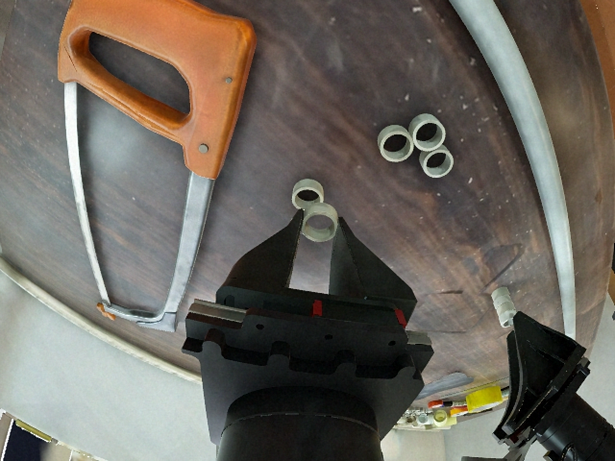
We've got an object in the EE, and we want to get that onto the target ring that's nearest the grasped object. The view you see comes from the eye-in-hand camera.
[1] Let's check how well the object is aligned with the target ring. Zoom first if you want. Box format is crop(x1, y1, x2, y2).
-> crop(260, 150, 360, 250)
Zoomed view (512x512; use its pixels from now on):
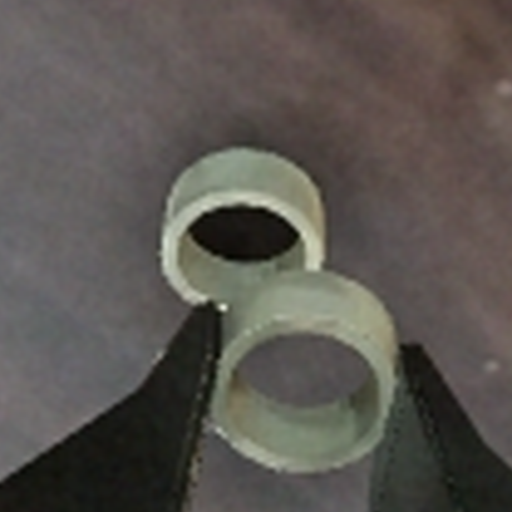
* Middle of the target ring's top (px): (241, 257)
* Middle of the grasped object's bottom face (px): (305, 346)
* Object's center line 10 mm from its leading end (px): (303, 396)
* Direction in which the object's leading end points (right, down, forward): [0.05, -0.59, 0.81]
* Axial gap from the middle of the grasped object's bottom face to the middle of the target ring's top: 25.1 mm
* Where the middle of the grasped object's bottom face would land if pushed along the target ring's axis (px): (307, 220)
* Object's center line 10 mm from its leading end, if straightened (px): (304, 405)
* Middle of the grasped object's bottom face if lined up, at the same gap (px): (232, 384)
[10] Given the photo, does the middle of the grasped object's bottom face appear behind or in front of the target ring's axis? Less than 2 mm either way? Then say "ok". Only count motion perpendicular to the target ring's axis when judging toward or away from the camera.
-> In front
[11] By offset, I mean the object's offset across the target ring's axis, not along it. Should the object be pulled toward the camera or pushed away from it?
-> pushed
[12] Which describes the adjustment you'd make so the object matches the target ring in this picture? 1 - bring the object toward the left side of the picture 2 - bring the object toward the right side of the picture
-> 1
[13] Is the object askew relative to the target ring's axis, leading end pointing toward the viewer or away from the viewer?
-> Away
